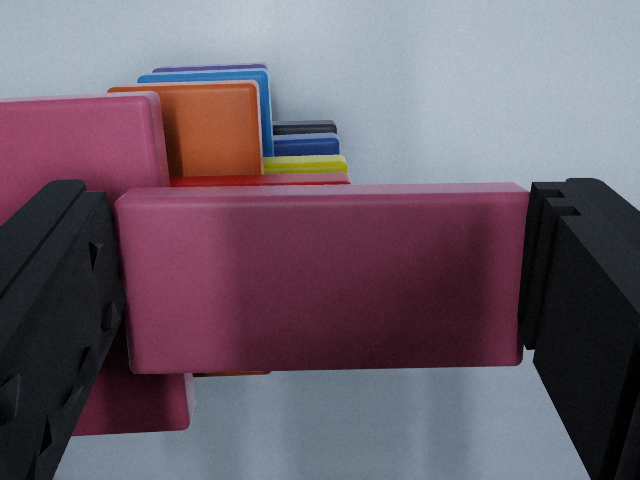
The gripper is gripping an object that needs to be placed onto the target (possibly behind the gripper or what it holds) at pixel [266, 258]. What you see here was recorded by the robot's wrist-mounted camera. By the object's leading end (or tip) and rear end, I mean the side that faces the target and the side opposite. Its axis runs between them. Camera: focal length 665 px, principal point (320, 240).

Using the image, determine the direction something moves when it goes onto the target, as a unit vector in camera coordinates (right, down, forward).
[-0.03, -0.32, 0.95]
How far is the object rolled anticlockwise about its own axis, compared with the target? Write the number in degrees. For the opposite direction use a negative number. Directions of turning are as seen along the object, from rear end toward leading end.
0
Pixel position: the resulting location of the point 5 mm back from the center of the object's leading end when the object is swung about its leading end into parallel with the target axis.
(326, 284)
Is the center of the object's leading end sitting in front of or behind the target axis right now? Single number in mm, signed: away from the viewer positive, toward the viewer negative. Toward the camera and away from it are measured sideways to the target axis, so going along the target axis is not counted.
-2.9
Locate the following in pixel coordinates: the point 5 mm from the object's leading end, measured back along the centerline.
(326, 282)
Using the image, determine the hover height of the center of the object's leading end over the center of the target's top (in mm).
10.2 mm
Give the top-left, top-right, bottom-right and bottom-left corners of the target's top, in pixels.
(170, 185), (355, 181), (355, 326), (183, 330)
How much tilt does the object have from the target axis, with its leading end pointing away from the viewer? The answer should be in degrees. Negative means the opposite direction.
2
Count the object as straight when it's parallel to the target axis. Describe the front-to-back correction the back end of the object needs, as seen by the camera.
Leaning away from the camera
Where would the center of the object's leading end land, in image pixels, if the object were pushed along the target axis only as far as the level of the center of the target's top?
(322, 239)
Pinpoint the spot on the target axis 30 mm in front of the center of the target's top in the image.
(249, 377)
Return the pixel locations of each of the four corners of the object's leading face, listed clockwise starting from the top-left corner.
(127, 186), (518, 180), (506, 342), (143, 349)
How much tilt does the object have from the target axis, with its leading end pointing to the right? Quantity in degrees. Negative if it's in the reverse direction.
0
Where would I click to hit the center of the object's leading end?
(324, 267)
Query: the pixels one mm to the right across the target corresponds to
7.7
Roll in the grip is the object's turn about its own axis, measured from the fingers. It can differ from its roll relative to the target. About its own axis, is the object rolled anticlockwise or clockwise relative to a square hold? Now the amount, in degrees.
anticlockwise, 1°
